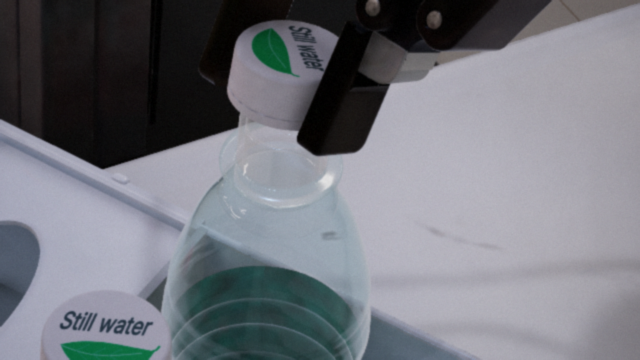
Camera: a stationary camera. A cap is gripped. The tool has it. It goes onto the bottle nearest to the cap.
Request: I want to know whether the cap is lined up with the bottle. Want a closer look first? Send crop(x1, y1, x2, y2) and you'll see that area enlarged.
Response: crop(180, 0, 390, 210)
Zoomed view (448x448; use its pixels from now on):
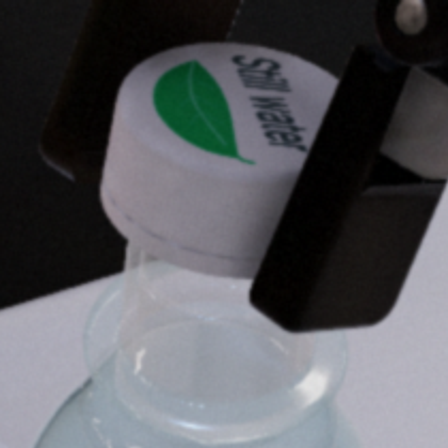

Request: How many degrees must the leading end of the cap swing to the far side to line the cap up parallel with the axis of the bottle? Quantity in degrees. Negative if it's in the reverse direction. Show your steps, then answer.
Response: Leading end at (228, 207)
10 mm back along its center line: (238, 141)
If it were straight, that would be at (233, 148)
The difference has a component of 7.8 px to the far side
At about 5.19 px/mm, that's 7.8 / 5.19 = 1.5 mm
Its upper end leans asin(1.5 / 10) = 9° that way, so its leading end points to the near side
Answer: 9

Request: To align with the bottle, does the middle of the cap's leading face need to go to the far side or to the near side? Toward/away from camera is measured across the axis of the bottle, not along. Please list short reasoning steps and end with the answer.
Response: Leading end at (228, 207), bottle at (225, 255)
Gap along the axis ≈ 6.8 mm
Pushed straight on, it lands at (224, 246)
Its miss has a component of 9.4 px to the far side
Scale that way ≈ 5.23 px/mm
Offset = 9.4 / 5.23 = 1.8 mm
Answer: near side

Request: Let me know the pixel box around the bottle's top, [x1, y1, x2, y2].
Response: [126, 189, 323, 323]

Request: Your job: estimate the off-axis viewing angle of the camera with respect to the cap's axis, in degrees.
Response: 57
